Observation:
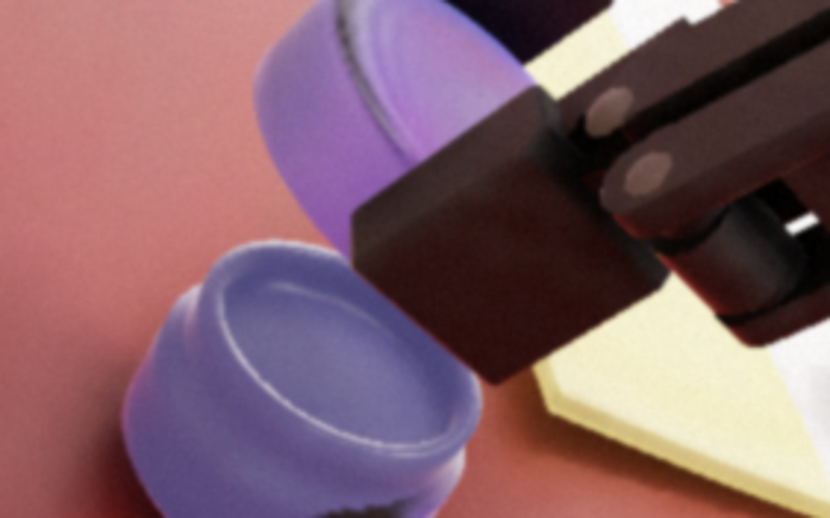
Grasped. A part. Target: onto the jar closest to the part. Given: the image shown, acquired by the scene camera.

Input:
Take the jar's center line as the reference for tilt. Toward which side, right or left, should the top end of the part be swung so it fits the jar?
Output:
left

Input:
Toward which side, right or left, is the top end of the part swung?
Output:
right

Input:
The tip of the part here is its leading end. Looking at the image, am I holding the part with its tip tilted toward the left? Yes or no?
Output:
Yes

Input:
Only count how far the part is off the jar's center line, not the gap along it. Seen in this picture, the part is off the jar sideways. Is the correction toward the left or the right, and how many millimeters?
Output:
Toward the right, 3.6 mm

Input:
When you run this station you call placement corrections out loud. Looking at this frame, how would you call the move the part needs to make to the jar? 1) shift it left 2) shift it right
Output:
2

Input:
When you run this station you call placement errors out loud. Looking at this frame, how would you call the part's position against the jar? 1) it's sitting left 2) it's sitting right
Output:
1
